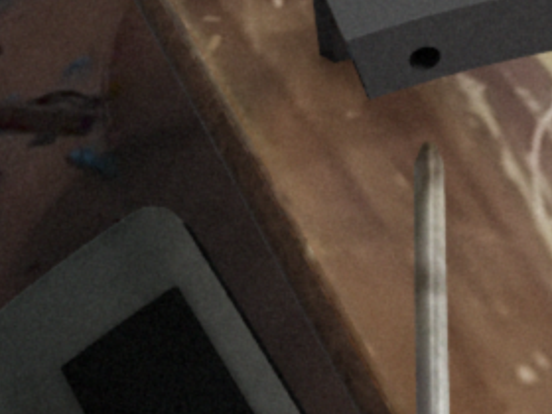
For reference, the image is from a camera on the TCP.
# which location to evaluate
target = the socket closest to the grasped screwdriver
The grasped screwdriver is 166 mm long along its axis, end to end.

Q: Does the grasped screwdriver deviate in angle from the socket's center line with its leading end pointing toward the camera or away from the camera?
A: Toward

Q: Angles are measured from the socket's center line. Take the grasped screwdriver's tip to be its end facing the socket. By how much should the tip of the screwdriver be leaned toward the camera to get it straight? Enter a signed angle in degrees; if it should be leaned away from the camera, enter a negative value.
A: -8°

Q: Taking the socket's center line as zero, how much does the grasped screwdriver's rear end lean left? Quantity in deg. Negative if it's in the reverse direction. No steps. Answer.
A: +17

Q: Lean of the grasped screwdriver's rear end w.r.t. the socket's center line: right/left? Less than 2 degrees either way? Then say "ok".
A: Left

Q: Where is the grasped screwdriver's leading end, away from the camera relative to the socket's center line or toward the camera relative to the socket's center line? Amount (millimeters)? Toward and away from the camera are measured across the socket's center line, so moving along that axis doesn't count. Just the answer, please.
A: Away, 3.4 mm

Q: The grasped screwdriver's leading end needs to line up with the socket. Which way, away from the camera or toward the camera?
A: Toward

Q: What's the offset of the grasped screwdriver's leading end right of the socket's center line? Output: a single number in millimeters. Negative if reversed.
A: -5.9

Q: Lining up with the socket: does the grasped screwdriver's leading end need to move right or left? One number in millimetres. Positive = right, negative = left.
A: +5.9
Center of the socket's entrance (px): [424, 58]
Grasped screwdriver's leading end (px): [428, 142]
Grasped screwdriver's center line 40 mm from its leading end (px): [430, 349]
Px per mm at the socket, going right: 5.7
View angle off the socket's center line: 36 degrees
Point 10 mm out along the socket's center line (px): [439, 85]
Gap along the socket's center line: 20.2 mm
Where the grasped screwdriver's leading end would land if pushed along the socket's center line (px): [400, 82]
